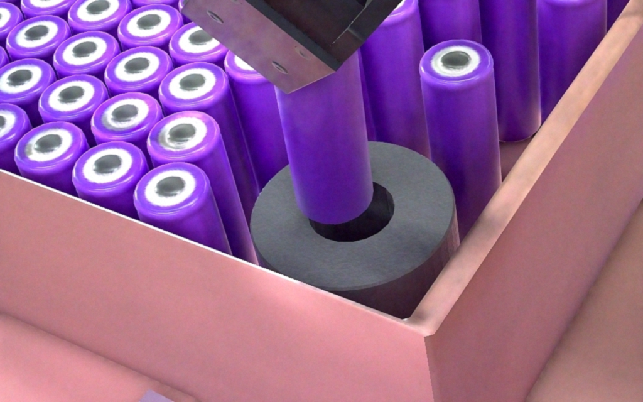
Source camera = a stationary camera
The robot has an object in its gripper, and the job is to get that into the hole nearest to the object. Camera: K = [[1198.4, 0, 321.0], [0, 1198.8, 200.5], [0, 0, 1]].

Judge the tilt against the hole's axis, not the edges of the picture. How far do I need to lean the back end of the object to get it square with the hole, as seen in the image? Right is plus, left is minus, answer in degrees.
-2°
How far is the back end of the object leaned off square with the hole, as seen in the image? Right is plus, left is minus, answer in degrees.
2°
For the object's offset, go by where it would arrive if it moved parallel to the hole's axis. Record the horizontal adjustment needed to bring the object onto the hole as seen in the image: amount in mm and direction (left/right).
3.1 mm right
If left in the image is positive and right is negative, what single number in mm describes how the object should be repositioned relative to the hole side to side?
-3.1 mm
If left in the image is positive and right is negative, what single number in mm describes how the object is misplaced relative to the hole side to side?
+3.1 mm
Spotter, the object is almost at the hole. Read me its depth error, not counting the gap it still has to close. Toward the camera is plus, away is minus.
+0.9 mm
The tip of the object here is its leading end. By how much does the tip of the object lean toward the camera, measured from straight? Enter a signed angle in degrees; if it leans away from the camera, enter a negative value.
-6°
